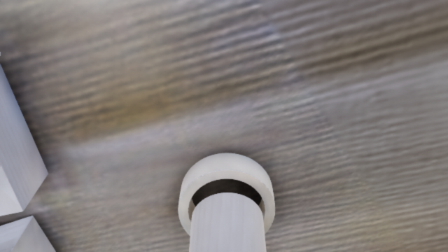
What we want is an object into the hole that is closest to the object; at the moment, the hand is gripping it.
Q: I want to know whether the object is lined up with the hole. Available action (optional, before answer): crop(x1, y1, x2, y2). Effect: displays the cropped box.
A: crop(150, 102, 300, 252)
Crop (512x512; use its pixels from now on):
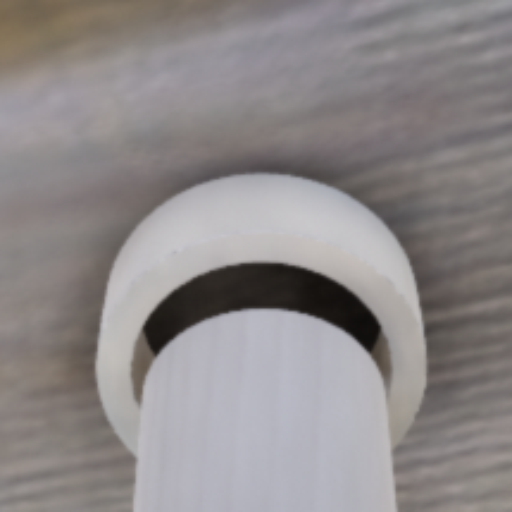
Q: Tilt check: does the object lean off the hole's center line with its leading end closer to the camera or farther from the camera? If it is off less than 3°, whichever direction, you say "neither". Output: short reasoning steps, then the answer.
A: Leading end at [263, 402]
10 mm back along its center line: [264, 460]
If it were straight, that would be at [263, 452]
The difference has a component of 8.7 px farther from the camera
At about 6.78 px/mm, that's 8.7 / 6.78 = 1.3 mm
Its tail end leans asin(1.3 / 10) = 7° that way, so its leading end points closer to the camera
So: closer
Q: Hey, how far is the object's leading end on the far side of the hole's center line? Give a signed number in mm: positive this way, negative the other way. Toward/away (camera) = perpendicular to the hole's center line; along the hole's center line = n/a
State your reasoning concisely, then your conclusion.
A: Leading end at [263, 402], hole at [261, 374]
Gap along the axis ≈ 2.9 mm
Pushed straight in, it lands at [263, 388]
Its miss has a component of 14.4 px farther from the camera
Scale that way ≈ 6.58 px/mm
Offset = 14.4 / 6.58 = 2.2 mm
So: 2.2
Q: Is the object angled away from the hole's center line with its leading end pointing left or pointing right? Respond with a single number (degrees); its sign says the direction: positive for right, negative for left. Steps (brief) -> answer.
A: Leading end at [263, 402]
10 mm back along its center line: [264, 460]
If it were straight, that would be at [263, 452]
The difference has a component of 0.4 px right
At about 8.35 px/mm, that's 0.4 / 8.35 = 0.0 mm
Its tail end leans asin(0.0 / 10) = 0° that way
So: 0
